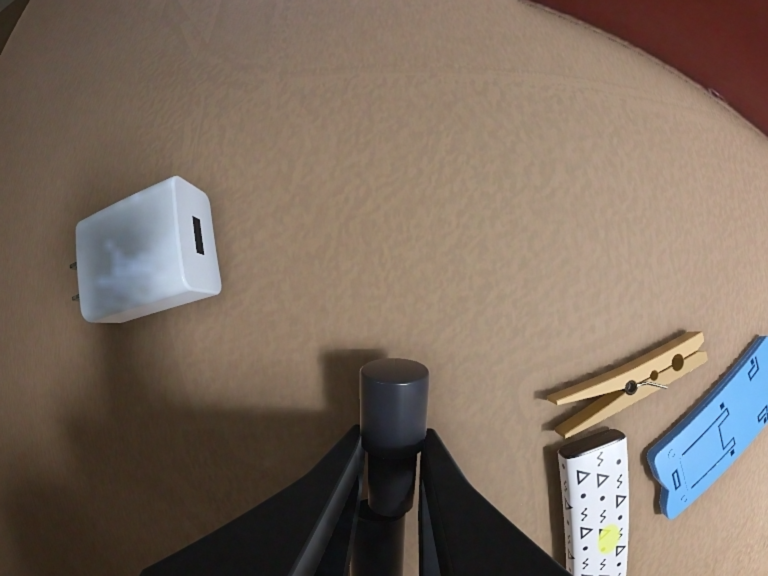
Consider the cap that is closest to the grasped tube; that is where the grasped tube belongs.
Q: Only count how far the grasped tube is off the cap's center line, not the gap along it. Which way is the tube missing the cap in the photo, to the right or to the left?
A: It's missing it to the right.

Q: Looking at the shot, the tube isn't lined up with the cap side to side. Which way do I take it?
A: Left

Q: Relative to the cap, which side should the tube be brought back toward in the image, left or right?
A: Left

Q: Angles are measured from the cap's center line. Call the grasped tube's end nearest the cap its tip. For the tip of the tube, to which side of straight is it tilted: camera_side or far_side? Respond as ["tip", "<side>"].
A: ["tip", "far_side"]

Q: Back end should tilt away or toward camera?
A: away

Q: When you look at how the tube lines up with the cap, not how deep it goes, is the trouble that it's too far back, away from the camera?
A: No
